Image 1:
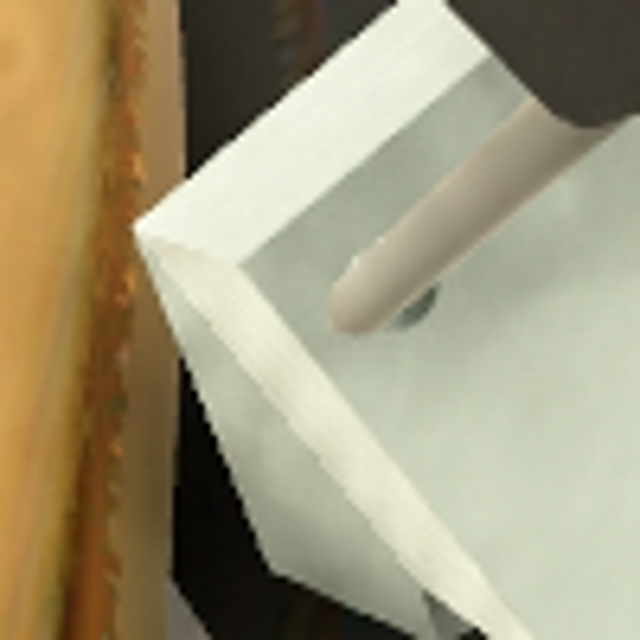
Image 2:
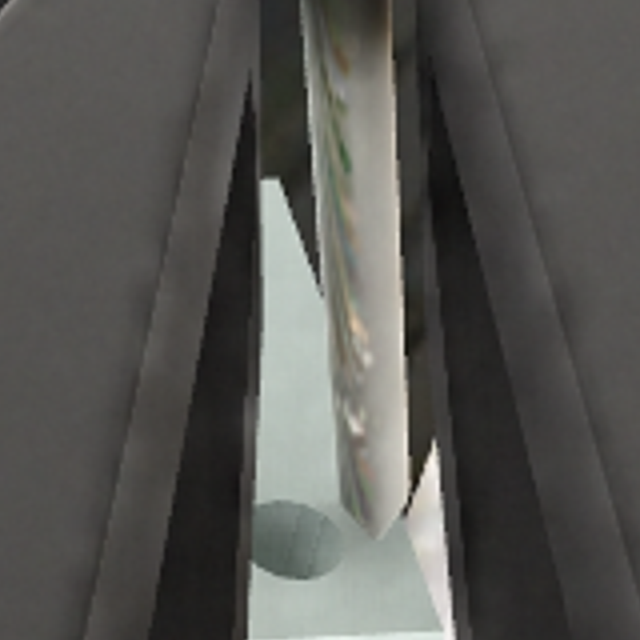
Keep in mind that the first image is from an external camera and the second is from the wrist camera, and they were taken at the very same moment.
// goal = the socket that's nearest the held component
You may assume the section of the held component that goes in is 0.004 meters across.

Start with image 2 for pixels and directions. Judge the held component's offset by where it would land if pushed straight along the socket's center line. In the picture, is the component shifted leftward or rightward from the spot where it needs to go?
It's shifted rightward.
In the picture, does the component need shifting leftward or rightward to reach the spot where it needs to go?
It needs shifting leftward.
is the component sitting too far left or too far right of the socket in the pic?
too far right
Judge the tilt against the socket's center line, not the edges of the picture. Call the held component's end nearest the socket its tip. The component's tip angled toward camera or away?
away
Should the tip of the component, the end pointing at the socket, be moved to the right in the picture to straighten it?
No
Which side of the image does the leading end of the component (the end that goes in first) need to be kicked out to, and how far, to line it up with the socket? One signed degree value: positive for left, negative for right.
10°
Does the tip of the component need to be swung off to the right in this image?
No.
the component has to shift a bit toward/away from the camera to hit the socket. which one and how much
toward, 1.7 mm
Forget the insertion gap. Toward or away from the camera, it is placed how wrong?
Too far away from the camera
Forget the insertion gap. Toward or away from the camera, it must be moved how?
Toward the camera
